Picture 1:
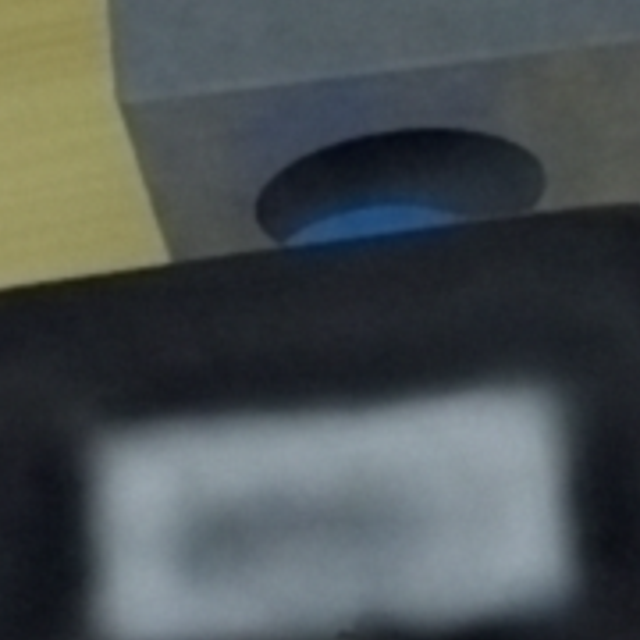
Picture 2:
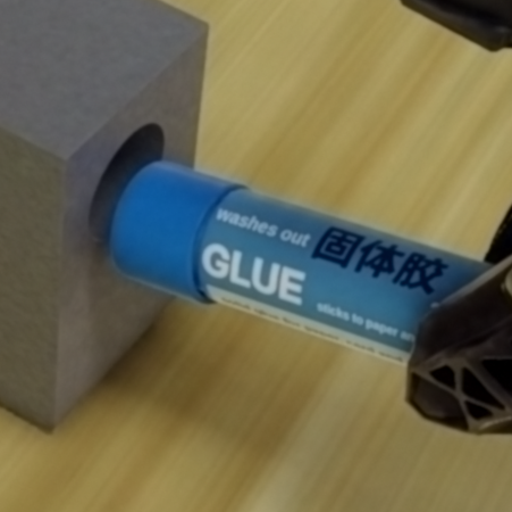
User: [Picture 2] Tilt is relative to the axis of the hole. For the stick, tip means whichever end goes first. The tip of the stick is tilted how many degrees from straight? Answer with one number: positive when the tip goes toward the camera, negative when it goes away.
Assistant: -12°
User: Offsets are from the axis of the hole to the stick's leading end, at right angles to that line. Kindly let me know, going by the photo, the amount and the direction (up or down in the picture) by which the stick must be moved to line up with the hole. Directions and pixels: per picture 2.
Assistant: Up, 5.1 mm
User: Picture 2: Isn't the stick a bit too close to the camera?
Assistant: No
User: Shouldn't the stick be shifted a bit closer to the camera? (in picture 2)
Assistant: Yes
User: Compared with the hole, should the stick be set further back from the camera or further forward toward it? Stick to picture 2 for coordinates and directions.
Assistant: Further forward
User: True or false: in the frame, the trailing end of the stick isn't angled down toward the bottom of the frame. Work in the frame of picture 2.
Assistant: True
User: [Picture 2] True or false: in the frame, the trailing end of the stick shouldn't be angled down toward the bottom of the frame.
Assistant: False
